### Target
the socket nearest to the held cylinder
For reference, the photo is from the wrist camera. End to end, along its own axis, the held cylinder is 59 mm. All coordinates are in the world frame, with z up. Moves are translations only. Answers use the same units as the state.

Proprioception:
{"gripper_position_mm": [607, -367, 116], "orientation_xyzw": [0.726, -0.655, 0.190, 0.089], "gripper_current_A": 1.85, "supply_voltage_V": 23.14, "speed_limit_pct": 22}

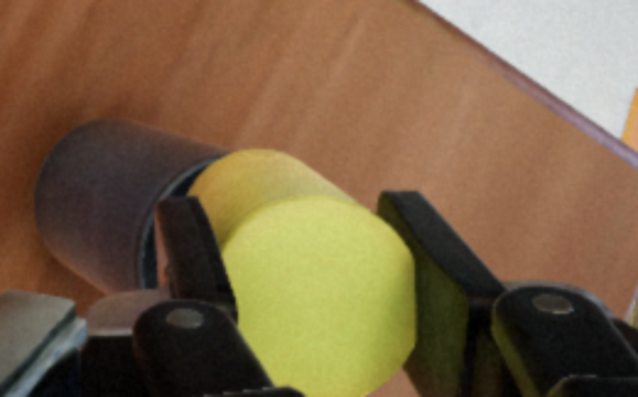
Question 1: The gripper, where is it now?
[607, -367, 116]
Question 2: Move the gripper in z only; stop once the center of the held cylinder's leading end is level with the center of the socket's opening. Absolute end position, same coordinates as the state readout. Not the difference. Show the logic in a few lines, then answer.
Now at [607, -367, 116]
Move by [0, 0, -19]
x: 607 + 0 = 607
y: -367 + 0 = -367
z: 116 - 19 = 97
So: [607, -367, 97]
